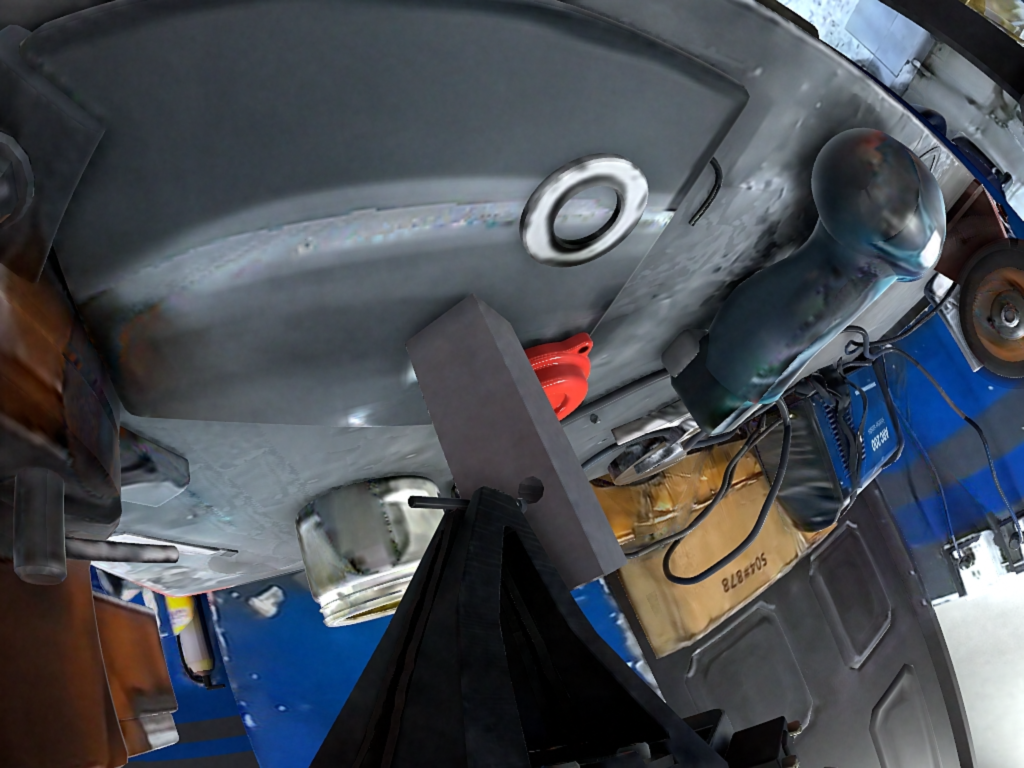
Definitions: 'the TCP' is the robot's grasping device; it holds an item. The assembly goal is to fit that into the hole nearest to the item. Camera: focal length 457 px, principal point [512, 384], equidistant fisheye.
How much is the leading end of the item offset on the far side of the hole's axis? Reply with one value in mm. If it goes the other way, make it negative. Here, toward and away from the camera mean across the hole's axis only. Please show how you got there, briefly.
Leading end at [521, 506], hole at [530, 490]
Gap along the axis ≈ 2.4 mm
Pushed straight in, it lands at [525, 506]
Its miss has a component of 4.3 px to the far side
Scale that way ≈ 3.44 px/mm
Offset = 4.3 / 3.44 = 1.2 mm
Final answer: 1.2
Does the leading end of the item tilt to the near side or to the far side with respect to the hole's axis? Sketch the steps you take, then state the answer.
If it were straight, the item would be seen about 25° from end-on
It's seen about 37° from end-on
Its back end leans 37 - 25 = 12° to the far side, so its leading end points to the near side
Final answer: near side
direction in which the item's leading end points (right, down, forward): [0.62, 0.22, 0.75]
